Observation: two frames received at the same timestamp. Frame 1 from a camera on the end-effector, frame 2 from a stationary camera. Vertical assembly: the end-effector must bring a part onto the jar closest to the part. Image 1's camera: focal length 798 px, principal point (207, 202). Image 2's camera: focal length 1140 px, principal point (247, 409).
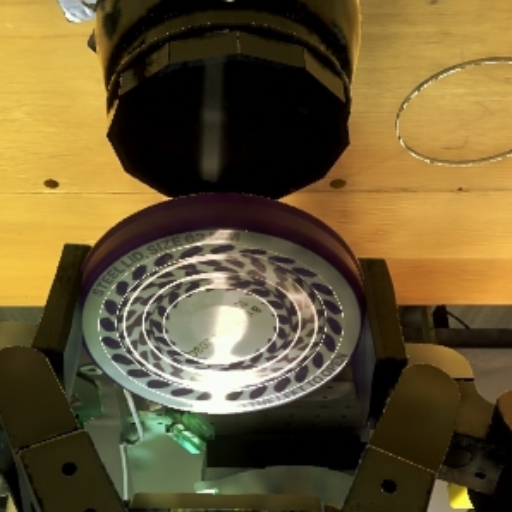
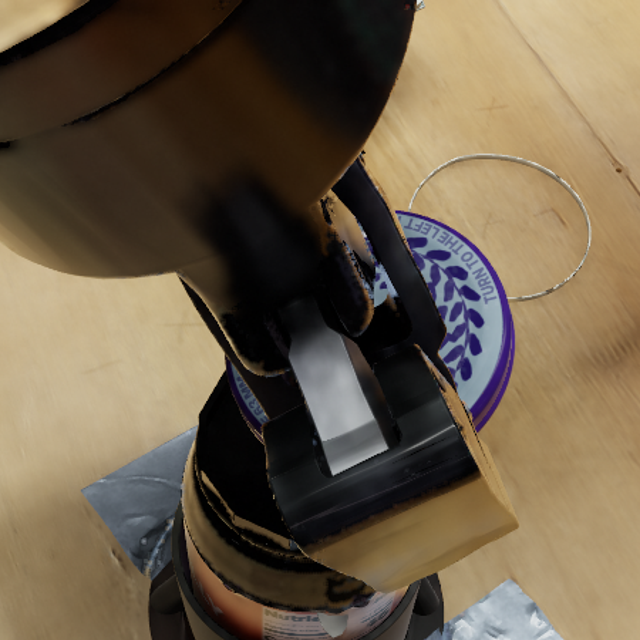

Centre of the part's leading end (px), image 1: (220, 300)
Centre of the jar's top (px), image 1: (229, 139)
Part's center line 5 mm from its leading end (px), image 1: (220, 316)
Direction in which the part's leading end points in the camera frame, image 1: [0.01, -0.65, 0.76]
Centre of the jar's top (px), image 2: (310, 434)
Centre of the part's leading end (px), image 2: (368, 348)
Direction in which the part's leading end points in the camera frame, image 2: [0.26, 0.38, 0.89]
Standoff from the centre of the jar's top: 37.8 mm
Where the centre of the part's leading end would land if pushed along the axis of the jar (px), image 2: (356, 426)
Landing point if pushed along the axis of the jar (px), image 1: (219, 169)

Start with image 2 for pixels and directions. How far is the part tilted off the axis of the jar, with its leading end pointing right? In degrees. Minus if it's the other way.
13

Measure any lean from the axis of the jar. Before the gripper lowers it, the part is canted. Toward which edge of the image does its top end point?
Left

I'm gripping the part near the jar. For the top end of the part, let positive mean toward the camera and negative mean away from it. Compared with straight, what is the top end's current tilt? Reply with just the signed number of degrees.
8

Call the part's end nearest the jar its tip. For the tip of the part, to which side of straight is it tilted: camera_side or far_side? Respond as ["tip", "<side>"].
["tip", "far_side"]

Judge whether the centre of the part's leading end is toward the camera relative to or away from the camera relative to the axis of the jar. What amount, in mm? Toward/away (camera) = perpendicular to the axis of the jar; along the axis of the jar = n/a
Away, 4.1 mm

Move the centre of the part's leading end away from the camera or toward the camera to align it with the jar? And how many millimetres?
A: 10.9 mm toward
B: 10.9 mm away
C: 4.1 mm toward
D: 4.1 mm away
C
